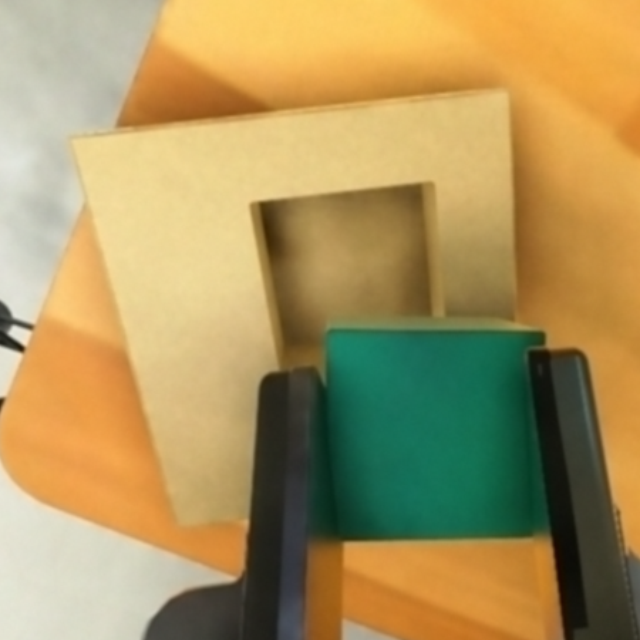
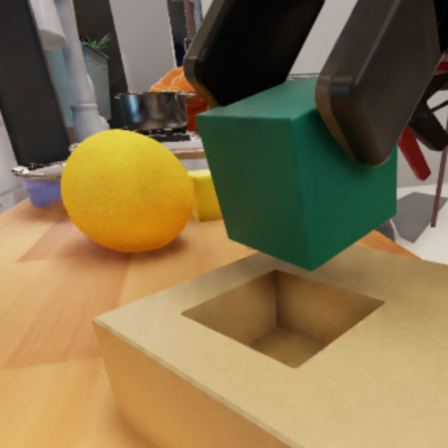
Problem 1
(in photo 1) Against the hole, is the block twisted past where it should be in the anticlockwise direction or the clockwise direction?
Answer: clockwise

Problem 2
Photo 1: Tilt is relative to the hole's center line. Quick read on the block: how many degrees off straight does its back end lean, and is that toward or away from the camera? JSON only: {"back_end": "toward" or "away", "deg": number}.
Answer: {"back_end": "toward", "deg": 13}

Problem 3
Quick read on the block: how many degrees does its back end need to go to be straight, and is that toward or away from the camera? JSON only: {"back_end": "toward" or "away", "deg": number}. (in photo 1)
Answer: {"back_end": "away", "deg": 13}

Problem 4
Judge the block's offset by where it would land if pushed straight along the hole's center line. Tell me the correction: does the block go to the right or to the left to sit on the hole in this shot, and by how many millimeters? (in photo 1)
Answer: To the left, 4.3 millimeters

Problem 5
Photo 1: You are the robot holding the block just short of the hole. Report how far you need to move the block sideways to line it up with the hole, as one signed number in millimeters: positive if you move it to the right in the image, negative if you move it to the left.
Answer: -4.3 mm

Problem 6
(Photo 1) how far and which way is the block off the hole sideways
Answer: 4.3 mm right

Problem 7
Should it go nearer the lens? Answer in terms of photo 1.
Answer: Yes

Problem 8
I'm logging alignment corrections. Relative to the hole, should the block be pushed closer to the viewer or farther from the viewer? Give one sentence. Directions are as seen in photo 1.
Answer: It should be pushed closer to the viewer.

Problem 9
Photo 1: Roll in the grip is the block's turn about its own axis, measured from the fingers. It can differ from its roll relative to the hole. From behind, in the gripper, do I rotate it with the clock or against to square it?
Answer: against

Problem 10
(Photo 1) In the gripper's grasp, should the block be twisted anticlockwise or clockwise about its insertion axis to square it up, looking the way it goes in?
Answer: Anticlockwise

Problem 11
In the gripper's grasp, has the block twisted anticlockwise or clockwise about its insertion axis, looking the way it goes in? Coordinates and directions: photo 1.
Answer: Clockwise
